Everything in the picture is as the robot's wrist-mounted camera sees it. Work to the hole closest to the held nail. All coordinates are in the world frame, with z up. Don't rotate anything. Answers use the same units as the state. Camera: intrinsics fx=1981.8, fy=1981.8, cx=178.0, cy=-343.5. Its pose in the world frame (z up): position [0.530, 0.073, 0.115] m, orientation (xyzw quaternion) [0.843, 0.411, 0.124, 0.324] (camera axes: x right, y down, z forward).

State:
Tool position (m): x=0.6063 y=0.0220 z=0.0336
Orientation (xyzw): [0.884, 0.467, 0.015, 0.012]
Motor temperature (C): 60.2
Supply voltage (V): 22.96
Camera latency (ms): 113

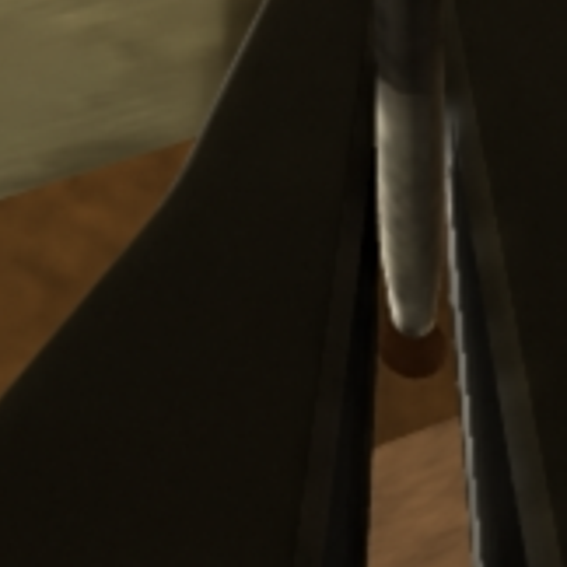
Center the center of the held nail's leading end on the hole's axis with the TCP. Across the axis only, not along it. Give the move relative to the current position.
x=0.0003 y=0.0003 z=0.0001
